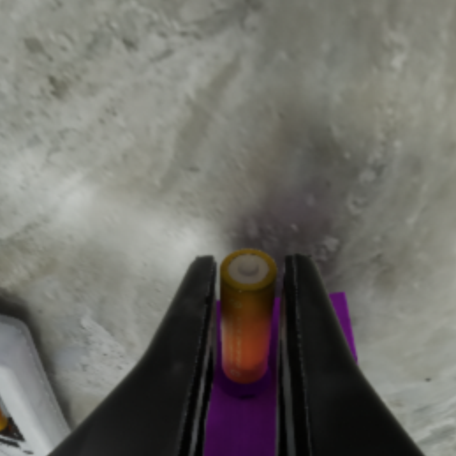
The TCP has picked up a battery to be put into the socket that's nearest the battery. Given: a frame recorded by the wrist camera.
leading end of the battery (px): (244, 367)
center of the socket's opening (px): (243, 376)
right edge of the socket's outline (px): (271, 373)
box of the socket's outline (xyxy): [216, 355, 271, 399]
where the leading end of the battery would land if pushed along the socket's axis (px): (245, 369)
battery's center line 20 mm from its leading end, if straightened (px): (240, 327)

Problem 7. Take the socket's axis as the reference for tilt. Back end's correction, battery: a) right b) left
b

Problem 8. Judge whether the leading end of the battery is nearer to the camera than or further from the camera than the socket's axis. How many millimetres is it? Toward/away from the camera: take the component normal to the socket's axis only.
2.0 mm further

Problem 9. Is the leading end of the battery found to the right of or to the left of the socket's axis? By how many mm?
0.5 mm right

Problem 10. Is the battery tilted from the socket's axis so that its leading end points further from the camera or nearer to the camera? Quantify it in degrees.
1° further
